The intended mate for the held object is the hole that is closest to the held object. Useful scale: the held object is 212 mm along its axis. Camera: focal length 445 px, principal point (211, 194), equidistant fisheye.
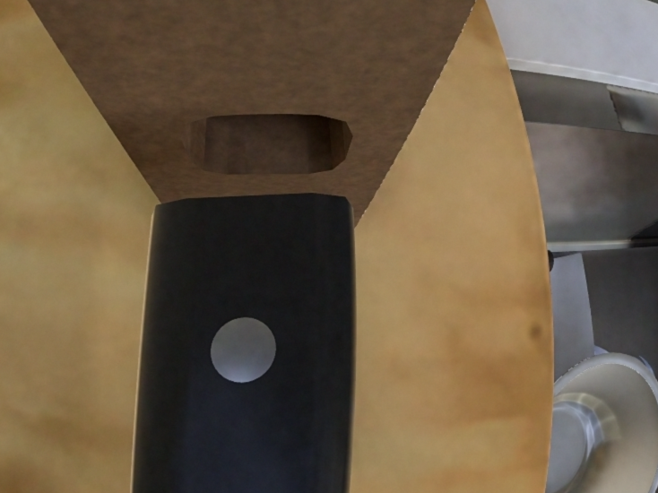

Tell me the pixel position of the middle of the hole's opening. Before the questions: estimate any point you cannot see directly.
(267, 148)
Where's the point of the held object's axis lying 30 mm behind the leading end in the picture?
(245, 443)
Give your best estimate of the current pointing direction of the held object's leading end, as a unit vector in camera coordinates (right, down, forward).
[0.05, -0.93, 0.36]
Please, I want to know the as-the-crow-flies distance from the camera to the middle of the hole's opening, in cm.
7.6 cm
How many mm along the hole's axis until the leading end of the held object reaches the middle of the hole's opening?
16 mm
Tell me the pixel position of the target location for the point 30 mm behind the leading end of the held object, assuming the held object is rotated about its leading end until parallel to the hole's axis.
(245, 443)
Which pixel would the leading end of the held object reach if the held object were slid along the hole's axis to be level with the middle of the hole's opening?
(254, 119)
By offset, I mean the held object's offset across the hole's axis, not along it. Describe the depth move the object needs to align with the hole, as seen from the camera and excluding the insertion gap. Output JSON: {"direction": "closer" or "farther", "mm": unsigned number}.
{"direction": "farther", "mm": 10}
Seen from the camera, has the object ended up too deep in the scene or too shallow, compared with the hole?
Too shallow
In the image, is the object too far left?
Yes
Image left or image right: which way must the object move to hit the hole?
Image right
